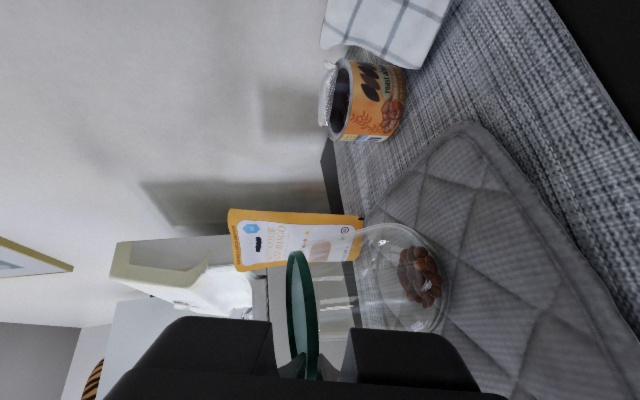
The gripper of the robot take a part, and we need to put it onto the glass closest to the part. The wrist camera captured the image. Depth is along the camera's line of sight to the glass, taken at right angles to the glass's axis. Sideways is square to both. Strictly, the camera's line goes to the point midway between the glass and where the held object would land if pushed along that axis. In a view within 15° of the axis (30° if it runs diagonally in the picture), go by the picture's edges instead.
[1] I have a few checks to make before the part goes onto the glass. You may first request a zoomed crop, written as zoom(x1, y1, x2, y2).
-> zoom(150, 120, 430, 400)
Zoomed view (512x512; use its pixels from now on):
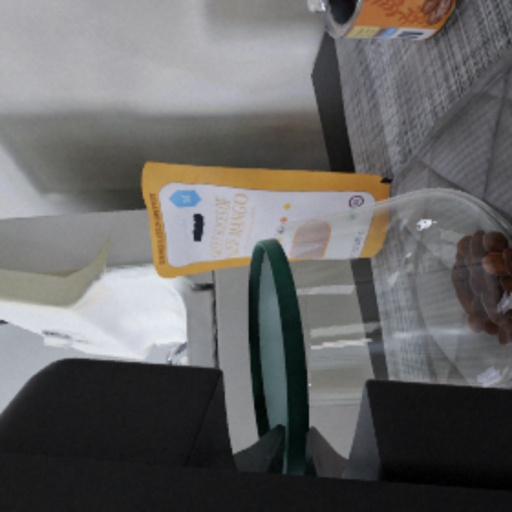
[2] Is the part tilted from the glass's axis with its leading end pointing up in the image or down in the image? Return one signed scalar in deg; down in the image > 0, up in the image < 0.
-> 1
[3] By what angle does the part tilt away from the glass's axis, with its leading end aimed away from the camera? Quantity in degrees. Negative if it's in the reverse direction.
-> 1
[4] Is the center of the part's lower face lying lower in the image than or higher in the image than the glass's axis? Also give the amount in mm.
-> Lower, 15 mm
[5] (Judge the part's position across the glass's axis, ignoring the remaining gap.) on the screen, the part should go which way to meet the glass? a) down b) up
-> b
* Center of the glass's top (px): (286, 309)
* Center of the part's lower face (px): (278, 351)
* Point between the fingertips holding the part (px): (294, 437)
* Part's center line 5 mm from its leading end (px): (266, 352)
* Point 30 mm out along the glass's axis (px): (211, 320)
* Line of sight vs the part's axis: 80°
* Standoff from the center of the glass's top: 4 mm
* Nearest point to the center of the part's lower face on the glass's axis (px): (277, 311)
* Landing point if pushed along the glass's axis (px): (288, 349)
